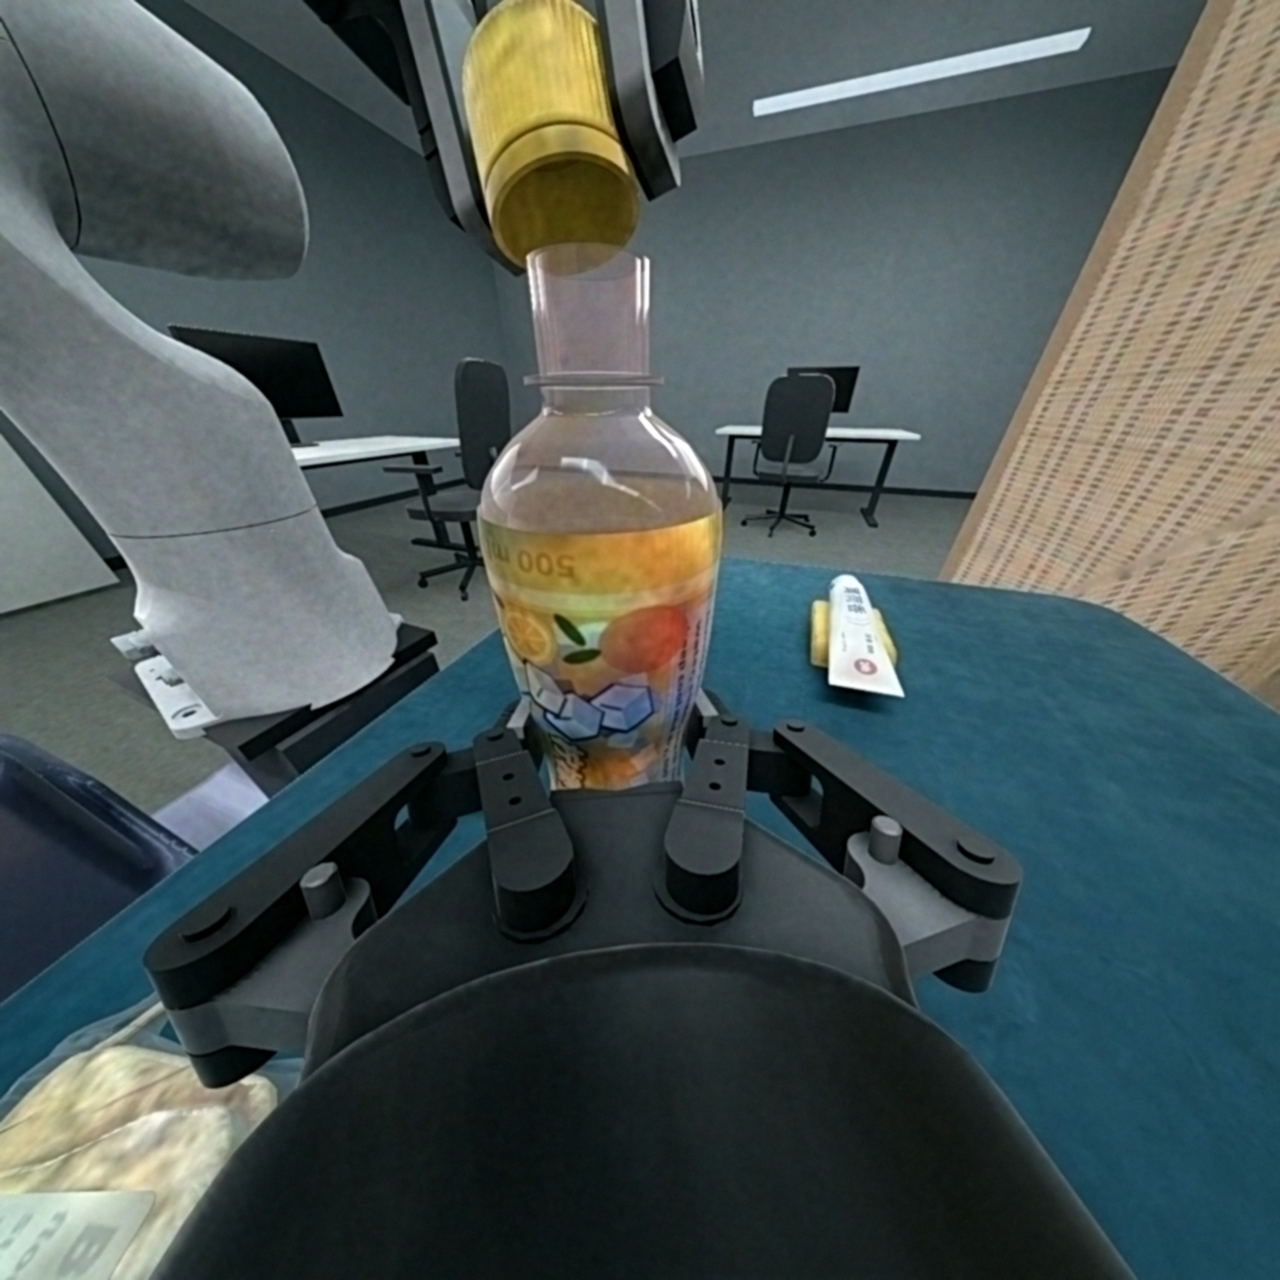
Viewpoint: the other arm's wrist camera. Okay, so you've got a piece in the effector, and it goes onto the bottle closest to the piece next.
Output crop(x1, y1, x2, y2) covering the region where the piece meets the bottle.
crop(390, 20, 760, 390)
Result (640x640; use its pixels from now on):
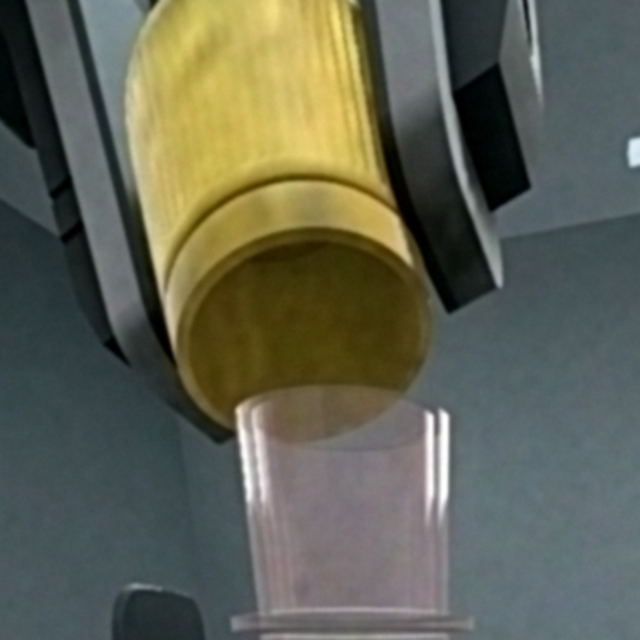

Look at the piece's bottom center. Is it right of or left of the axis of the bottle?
left

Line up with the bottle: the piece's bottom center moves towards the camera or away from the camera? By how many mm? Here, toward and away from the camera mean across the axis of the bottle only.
towards, 5 mm

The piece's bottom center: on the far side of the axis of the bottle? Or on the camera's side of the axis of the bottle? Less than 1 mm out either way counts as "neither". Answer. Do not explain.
far side

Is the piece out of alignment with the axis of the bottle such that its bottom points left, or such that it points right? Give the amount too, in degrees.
right, 9°

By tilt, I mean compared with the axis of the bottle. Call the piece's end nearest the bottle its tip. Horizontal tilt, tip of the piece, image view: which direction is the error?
Right

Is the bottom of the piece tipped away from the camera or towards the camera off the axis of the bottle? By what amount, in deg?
towards, 17°
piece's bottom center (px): (307, 354)
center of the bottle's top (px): (343, 421)
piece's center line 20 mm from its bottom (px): (263, 129)
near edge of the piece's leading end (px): (287, 229)
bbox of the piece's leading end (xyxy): [175, 226, 432, 443]
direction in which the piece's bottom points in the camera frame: [0.19, 0.94, 0.28]
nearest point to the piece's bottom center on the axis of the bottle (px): (339, 340)
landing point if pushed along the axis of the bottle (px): (312, 431)
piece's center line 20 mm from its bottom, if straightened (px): (287, 74)
